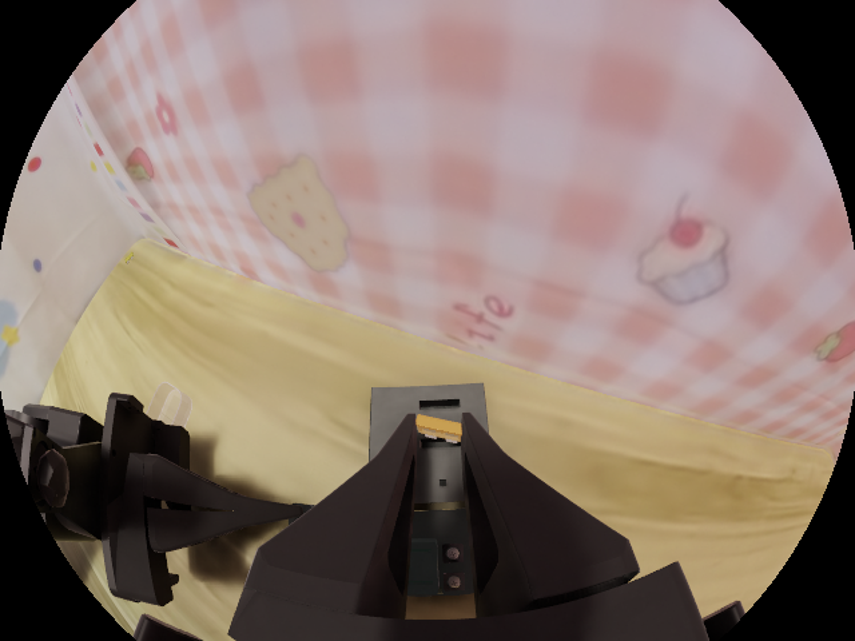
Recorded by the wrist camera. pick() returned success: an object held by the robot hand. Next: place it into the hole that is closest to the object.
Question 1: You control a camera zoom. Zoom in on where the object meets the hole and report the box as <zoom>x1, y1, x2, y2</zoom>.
<zoom>360, 360, 500, 500</zoom>
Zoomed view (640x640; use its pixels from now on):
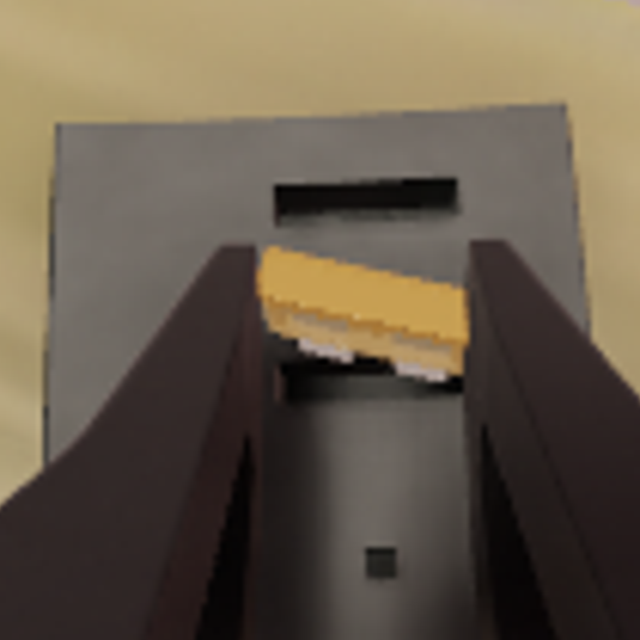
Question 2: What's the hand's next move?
Tilt the object's tail end 9 degrees toward the bottom of the picture, pivoting on its lower end. Roll it 16 degrees anticlockwise, as seen from its tail end. Then slide it straight in.
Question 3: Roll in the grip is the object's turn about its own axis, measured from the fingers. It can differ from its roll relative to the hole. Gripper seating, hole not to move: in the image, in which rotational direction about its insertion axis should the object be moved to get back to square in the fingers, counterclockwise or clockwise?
Counterclockwise
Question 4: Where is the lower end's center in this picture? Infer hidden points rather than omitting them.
[373, 364]
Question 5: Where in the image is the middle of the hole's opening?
[373, 378]
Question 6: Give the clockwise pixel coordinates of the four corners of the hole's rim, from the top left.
[275, 360], [470, 351], [473, 394], [276, 404]
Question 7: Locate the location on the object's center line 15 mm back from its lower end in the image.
[368, 307]
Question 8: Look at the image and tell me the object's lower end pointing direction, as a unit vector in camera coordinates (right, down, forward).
[0.07, 0.66, 0.75]
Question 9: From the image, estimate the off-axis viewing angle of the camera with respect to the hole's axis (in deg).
9 degrees
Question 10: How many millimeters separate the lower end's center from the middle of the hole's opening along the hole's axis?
Can't tell exactly when looking along the axis: roughly 0 to 14 mm. A side view would help.
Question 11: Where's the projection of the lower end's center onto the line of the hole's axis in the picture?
[373, 368]
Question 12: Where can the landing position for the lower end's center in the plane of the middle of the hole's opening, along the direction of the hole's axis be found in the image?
[373, 374]
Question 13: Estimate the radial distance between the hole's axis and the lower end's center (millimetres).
0.4 mm
